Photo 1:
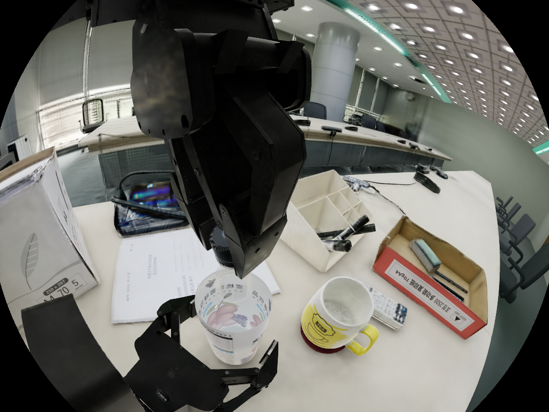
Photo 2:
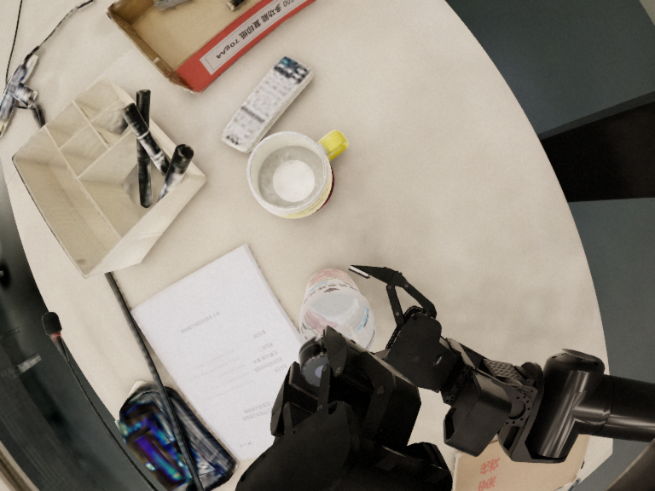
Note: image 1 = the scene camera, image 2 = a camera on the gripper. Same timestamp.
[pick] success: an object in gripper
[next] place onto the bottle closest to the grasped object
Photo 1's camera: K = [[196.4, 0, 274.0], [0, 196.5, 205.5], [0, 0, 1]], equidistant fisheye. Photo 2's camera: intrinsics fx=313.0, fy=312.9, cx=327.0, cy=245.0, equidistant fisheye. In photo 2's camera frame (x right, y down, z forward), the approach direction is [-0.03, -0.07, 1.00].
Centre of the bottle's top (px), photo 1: (233, 273)
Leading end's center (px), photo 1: (237, 252)
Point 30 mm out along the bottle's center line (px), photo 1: (234, 243)
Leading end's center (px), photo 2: (321, 352)
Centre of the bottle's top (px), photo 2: (341, 348)
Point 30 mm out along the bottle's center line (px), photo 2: (345, 367)
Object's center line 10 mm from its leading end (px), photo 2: (322, 362)
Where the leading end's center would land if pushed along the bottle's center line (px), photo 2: (321, 349)
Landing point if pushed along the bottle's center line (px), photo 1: (237, 258)
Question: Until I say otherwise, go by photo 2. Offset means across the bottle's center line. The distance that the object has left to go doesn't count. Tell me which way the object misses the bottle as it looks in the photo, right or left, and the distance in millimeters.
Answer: Left, 14.4 millimeters
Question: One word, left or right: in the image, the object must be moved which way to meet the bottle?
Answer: right
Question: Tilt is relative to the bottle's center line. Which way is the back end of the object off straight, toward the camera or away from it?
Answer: Away from the camera, by 15.0°.
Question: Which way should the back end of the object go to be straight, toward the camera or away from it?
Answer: Toward the camera, by 15.0°.
